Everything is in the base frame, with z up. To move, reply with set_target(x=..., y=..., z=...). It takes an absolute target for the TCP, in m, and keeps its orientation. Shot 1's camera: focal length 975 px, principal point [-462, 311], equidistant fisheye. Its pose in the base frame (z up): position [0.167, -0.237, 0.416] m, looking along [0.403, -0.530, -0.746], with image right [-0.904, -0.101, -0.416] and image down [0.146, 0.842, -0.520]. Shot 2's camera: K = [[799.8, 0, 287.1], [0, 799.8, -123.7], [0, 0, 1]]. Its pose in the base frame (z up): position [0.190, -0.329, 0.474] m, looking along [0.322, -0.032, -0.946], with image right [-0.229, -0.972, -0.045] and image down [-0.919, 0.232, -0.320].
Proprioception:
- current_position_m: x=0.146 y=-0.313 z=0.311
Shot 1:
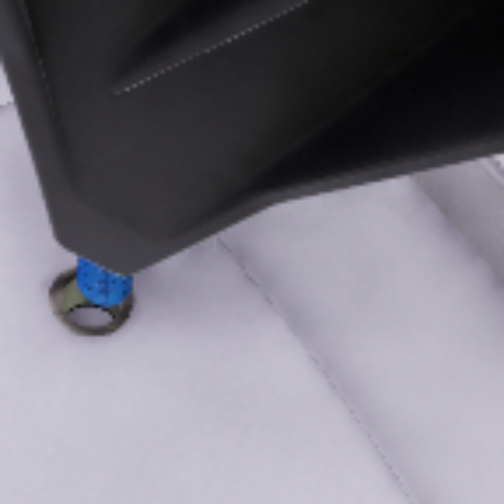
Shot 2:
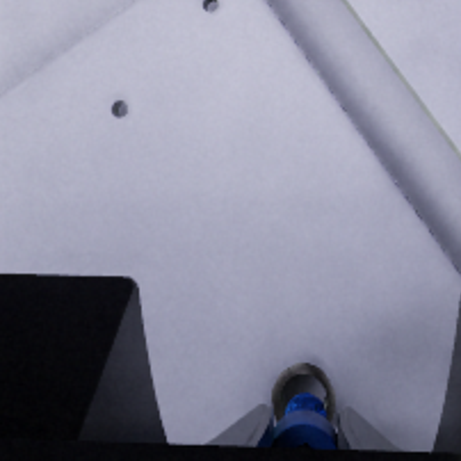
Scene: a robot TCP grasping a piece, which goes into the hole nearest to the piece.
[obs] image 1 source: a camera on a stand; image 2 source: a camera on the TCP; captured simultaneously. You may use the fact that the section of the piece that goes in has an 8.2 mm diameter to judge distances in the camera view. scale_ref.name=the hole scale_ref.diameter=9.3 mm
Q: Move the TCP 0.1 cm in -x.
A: set_target(x=0.145, y=-0.313, z=0.311)
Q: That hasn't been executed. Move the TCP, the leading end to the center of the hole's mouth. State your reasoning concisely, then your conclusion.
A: Now at x=0.146 y=-0.313 z=0.311
Move by x=0.002 y=0.000 z=-0.004
x: 0.146 + 0.002 = 0.148
y: -0.313 + 0.000 = -0.313
z: 0.311 - 0.004 = 0.307
=> set_target(x=0.148, y=-0.313, z=0.307)
